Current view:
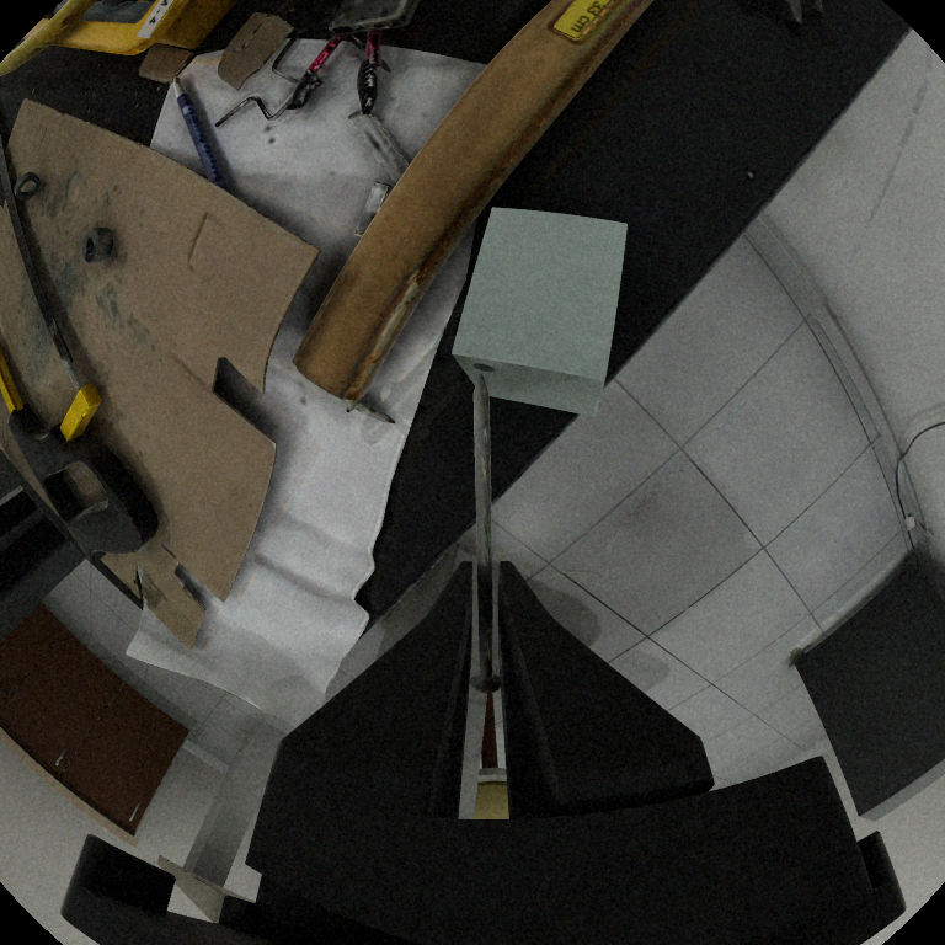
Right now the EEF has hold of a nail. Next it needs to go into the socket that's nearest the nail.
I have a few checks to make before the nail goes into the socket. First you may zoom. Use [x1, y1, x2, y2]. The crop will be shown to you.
[380, 340, 540, 500]
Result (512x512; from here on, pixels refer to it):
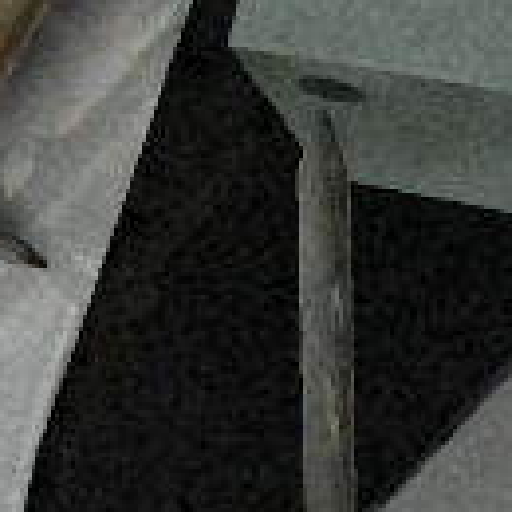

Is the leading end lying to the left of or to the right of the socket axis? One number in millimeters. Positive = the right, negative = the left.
-0.5

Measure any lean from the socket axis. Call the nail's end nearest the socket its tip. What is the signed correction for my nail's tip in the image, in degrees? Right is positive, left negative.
14.9°

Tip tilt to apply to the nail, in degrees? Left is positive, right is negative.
-14.9°

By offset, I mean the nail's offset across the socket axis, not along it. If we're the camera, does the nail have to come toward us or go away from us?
away from us

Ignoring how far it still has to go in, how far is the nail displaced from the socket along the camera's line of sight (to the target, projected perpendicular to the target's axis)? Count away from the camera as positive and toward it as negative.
-2.0 mm

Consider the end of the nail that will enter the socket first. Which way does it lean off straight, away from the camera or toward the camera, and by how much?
Toward the camera, 7.0°
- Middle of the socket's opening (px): [332, 90]
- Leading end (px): [321, 110]
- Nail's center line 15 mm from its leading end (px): [326, 296]
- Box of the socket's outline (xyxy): [296, 76, 369, 103]
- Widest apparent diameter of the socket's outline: 76 px
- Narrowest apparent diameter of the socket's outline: 21 px
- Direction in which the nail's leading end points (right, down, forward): [-0.02, -1.00, -0.08]
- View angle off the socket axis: 73.5 deg
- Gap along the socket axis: 2.4 mm
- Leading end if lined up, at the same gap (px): [326, 118]
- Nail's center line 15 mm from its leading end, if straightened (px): [277, 289]
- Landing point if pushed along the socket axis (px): [328, 81]
